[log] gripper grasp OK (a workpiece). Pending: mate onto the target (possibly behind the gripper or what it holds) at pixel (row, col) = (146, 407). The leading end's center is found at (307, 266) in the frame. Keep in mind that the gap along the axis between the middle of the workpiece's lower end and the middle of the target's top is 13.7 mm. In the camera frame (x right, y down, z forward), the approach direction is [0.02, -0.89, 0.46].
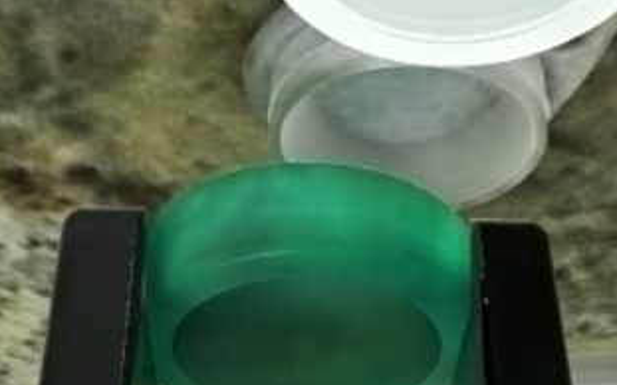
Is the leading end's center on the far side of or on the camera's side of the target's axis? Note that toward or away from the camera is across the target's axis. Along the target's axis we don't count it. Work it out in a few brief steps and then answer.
Leading end at (307, 266), target at (407, 146)
Gap along the axis ≈ 13.7 mm
Pushed straight on, it lands at (311, 140)
Its miss has a component of 4.7 px towards the camera
Scale that way ≈ 5.85 px/mm
Offset = 4.7 / 5.85 = 0.8 mm
Answer: Camera's side

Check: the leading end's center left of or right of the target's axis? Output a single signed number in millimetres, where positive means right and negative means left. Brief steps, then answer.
Leading end at (307, 266), target at (407, 146)
Gap along the axis ≈ 13.7 mm
Pushed straight on, it lands at (311, 140)
Its miss has a component of 96.2 px left
Scale that way ≈ 10.41 px/mm
Offset = 96.2 / 10.41 = 9.2 mm
Answer: -9.2

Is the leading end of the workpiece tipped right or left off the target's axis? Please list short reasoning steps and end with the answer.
Leading end at (307, 266)
10 mm back along its center line: (306, 361)
If it were straight, that would be at (303, 366)
The difference has a component of 3.3 px right
At about 11.46 px/mm, that's 3.3 / 11.46 = 0.3 mm
Its rear end leans asin(0.3 / 10) = 2° that way, so its leading end points left
Answer: Left

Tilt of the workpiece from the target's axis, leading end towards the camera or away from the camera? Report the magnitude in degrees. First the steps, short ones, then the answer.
Leading end at (307, 266)
10 mm back along its center line: (306, 361)
If it were straight, that would be at (303, 366)
The difference has a component of 4.8 px towards the camera
At about 4.73 px/mm, that's 4.8 / 4.73 = 1.0 mm
Its rear end leans asin(1.0 / 10) = 6° that way, so its leading end points away from the camera
Answer: Away, 6 deg
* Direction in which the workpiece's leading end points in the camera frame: [-0.01, -0.84, 0.55]
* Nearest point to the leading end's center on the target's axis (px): (408, 271)
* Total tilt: 6 deg
